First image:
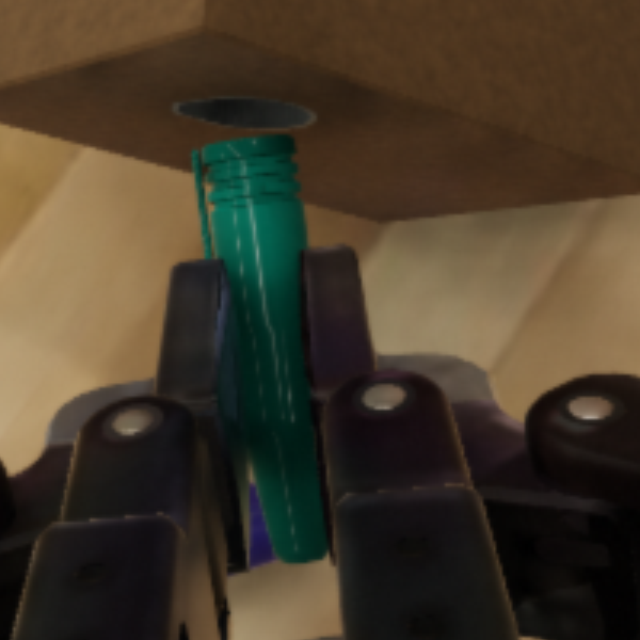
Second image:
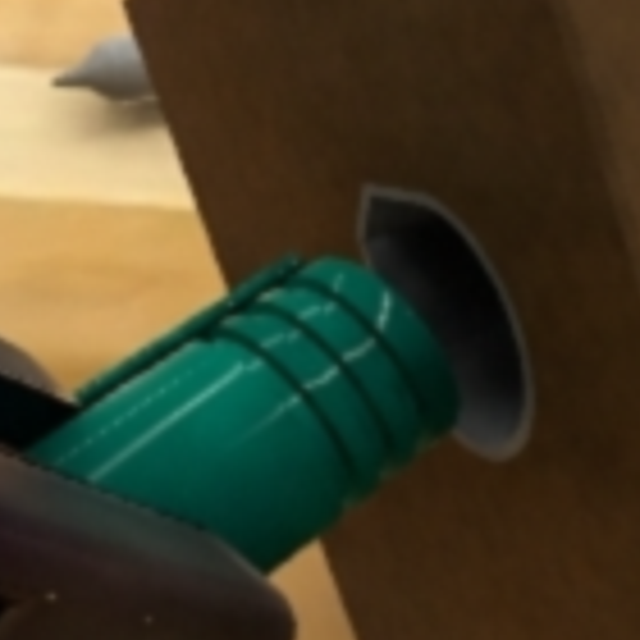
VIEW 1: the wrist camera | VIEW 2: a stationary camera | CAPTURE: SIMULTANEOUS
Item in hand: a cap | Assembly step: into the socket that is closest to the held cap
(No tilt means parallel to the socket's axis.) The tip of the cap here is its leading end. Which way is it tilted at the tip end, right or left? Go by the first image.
left
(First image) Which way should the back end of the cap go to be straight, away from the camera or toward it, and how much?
Toward the camera, 9 degrees.
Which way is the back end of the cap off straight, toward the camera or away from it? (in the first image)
Away from the camera, by 9°.
